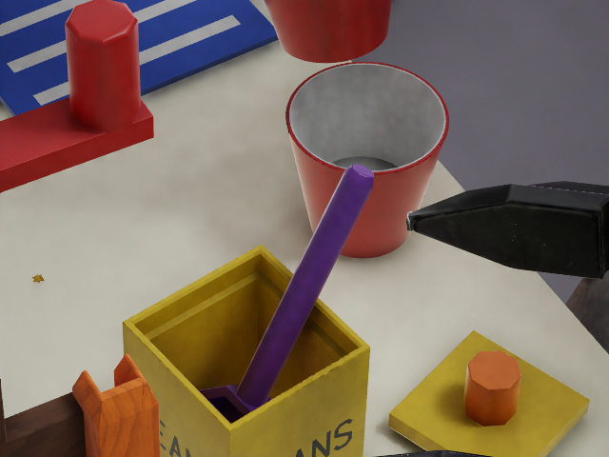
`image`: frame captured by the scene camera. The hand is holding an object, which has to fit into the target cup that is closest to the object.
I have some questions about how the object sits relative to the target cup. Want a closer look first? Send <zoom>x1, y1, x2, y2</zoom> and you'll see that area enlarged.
<zoom>160, 0, 500, 340</zoom>
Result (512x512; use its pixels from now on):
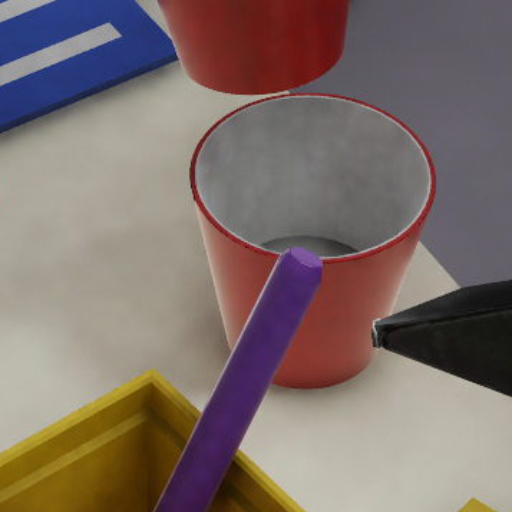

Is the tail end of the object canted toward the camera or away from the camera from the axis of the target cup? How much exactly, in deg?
Away, 9.2 degrees

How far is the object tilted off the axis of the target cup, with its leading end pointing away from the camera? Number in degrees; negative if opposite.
-9.2

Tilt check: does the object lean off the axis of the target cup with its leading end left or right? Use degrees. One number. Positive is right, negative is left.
8.0

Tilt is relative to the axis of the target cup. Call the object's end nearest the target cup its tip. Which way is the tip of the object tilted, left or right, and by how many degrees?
Right, 8.0 degrees

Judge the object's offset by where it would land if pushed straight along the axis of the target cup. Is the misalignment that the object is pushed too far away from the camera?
Yes
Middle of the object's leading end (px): (262, 50)
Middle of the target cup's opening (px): (312, 175)
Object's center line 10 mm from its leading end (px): (257, 10)
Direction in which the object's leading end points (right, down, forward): [0.11, 0.80, 0.60]
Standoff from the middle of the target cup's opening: 33.1 mm
